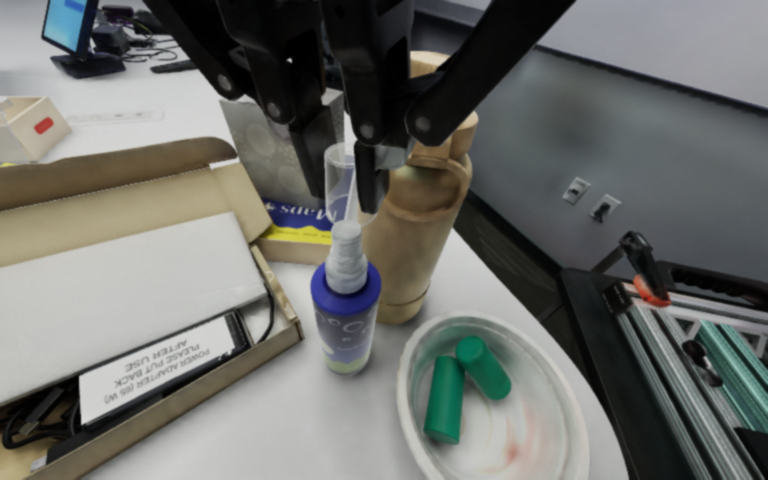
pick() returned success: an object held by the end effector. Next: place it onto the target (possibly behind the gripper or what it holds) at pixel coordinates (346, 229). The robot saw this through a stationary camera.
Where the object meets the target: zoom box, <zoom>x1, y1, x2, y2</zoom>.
<zoom>300, 140, 430, 270</zoom>
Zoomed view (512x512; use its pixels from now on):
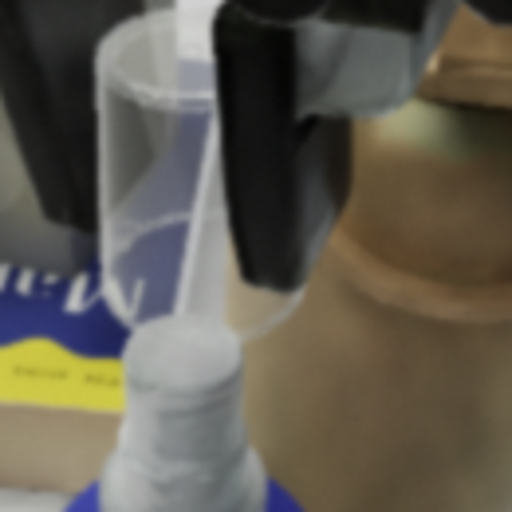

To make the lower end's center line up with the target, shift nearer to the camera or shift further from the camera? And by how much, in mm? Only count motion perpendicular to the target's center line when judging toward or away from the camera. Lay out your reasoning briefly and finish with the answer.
Lower end at (204, 277), target at (184, 351)
Gap along the axis ≈ 14.0 mm
Pushed straight on, it lands at (202, 352)
Its miss has a component of 0.2 px further from the camera
Scale that way ≈ 4.76 px/mm
Offset = 0.2 / 4.76 = 0.0 mm
Answer: 0.0 mm

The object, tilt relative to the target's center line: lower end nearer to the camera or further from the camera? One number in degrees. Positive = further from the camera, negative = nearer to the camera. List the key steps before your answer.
Lower end at (204, 277)
30 mm back along its center line: (192, 75)
If it were straight, that would be at (209, 74)
The difference has a component of 1.5 px nearer to the camera
At about 4.41 px/mm, that's 1.5 / 4.41 = 0.3 mm
Its top leans asin(0.3 / 30) = 1° that way, so its lower end points further from the camera
Answer: 1

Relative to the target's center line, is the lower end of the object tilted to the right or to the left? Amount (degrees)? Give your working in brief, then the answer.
Lower end at (204, 277)
30 mm back along its center line: (192, 75)
If it were straight, that would be at (209, 74)
The difference has a component of 17.0 px to the left
At about 8.83 px/mm, that's 17.0 / 8.83 = 1.9 mm
Its top leans asin(1.9 / 30) = 4° that way, so its lower end points to the right
Answer: right, 4°
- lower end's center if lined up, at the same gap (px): (184, 277)
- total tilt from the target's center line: 4°
